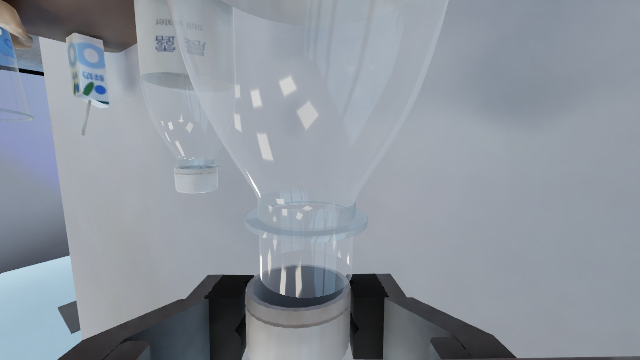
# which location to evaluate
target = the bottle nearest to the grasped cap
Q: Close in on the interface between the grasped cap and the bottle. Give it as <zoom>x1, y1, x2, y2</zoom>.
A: <zoom>160, 110, 410, 360</zoom>
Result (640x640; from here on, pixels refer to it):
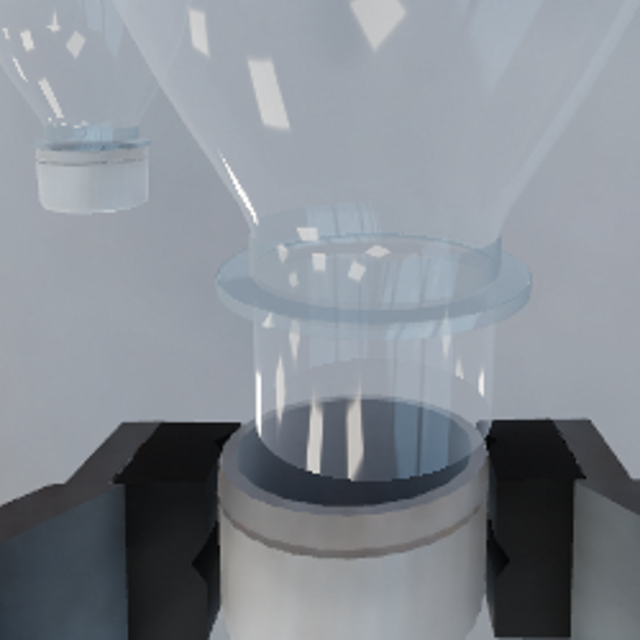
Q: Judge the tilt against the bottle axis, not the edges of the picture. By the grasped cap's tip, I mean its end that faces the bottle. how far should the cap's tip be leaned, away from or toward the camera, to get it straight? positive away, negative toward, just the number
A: -7.1°
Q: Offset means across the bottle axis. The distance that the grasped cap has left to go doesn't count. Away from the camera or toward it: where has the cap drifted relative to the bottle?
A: Away from it
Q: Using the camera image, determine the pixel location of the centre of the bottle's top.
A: (376, 284)
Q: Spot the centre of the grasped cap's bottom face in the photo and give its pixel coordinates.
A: (355, 443)
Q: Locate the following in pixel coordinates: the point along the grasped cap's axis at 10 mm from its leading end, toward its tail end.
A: (355, 526)
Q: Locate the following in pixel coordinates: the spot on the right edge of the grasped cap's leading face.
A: (486, 440)
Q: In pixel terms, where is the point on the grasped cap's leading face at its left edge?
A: (221, 445)
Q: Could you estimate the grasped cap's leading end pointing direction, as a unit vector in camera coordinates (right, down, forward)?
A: [0.01, -1.00, -0.03]
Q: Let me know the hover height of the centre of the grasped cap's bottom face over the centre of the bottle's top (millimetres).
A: 20 mm
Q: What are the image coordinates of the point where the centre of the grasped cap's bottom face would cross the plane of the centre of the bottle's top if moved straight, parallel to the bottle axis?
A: (357, 275)
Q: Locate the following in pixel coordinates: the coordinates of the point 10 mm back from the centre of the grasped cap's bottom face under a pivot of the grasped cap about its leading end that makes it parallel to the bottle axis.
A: (355, 519)
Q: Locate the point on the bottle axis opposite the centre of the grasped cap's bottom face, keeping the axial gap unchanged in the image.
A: (374, 458)
